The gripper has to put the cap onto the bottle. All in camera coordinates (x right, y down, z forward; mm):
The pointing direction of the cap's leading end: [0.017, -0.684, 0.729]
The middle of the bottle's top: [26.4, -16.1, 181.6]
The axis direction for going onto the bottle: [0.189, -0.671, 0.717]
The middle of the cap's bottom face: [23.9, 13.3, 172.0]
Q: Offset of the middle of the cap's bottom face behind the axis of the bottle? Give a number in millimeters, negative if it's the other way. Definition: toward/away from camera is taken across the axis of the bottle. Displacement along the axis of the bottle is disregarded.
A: +15

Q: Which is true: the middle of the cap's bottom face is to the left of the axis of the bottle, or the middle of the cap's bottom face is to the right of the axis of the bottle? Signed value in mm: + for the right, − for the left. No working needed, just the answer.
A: +3

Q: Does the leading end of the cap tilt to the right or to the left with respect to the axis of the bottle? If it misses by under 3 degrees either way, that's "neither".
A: left

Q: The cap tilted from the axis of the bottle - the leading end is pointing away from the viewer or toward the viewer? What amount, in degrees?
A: 0 degrees
